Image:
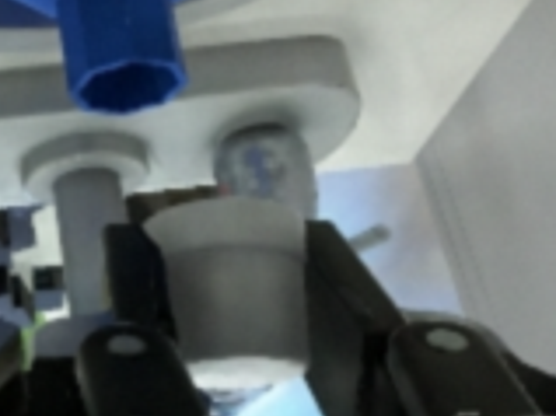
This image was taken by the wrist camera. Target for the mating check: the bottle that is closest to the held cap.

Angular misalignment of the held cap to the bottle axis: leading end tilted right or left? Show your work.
Leading end at [221, 227]
20 mm back along its center line: [233, 354]
If it were straight, that would be at [248, 353]
The difference has a component of 14.4 px left
At about 6.84 px/mm, that's 14.4 / 6.84 = 2.1 mm
Its tail end leans asin(2.1 / 20) = 6° that way, so its leading end points right
Answer: Right
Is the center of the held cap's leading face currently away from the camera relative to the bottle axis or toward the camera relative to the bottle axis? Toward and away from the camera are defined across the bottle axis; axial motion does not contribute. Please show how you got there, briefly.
Leading end at [221, 227], bottle at [128, 88]
Gap along the axis ≈ 25.8 mm
Pushed straight on, it lands at [190, 85]
Its miss has a component of 8.7 px away from the camera
Scale that way ≈ 2.75 px/mm
Offset = 8.7 / 2.75 = 3.2 mm
Answer: Away
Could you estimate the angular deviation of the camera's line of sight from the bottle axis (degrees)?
62°
